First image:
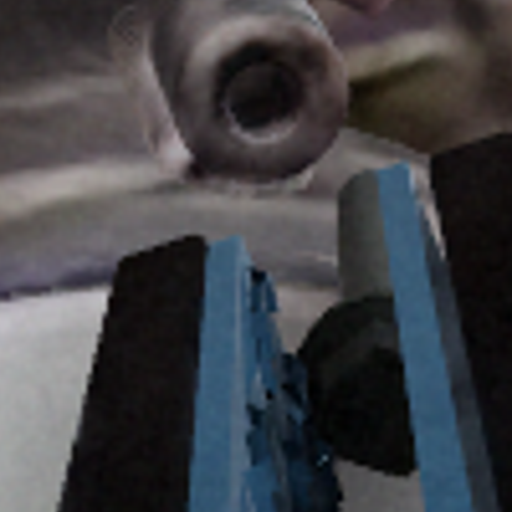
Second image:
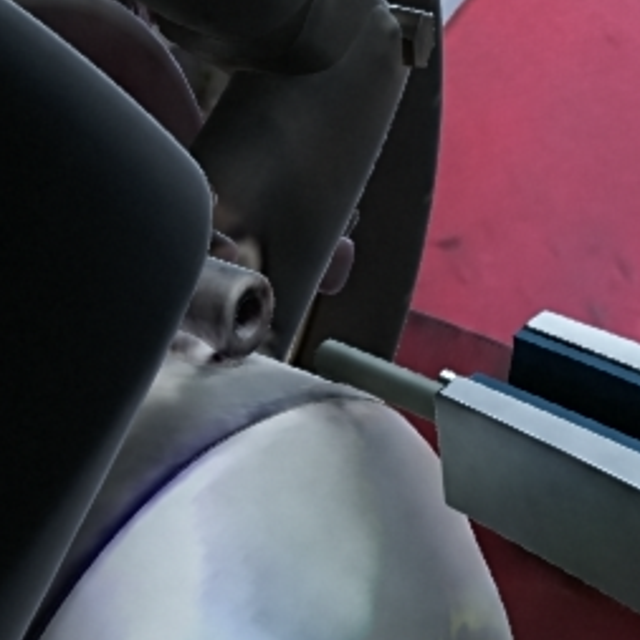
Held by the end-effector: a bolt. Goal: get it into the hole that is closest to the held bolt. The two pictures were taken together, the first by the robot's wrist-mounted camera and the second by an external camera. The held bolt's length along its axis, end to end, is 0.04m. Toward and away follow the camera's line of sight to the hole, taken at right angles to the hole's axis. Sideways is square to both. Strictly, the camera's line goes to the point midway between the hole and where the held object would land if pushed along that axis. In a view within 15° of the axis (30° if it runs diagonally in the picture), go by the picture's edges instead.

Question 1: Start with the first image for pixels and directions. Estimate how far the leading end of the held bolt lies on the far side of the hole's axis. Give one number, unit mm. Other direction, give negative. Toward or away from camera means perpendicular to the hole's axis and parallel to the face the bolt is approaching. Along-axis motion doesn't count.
+7.3
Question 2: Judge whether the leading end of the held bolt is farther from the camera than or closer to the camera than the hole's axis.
Farther
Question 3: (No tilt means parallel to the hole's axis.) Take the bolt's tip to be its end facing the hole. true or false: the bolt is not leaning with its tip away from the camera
false
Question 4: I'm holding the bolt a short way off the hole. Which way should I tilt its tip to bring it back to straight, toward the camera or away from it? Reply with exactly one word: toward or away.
toward
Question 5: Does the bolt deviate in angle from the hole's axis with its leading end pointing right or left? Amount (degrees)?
Right, 7.6°
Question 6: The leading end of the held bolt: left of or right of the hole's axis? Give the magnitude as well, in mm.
Right, 4.4 mm
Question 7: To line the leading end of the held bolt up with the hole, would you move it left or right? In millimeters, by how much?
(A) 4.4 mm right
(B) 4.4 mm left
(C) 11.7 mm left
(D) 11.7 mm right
B
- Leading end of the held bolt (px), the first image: [373, 202]
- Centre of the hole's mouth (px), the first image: [263, 102]
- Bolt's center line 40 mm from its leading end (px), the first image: [391, 415]
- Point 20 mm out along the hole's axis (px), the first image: [306, 196]
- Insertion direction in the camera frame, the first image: [-0.21, -0.35, 0.91]
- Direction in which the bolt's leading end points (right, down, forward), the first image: [-0.03, -0.28, 0.96]
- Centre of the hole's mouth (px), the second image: [248, 317]
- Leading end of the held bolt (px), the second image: [324, 356]
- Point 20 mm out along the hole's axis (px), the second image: [351, 356]
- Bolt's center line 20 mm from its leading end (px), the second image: [417, 394]
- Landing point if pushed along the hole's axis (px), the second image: [271, 335]
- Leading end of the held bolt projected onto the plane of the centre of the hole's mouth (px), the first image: [346, 150]
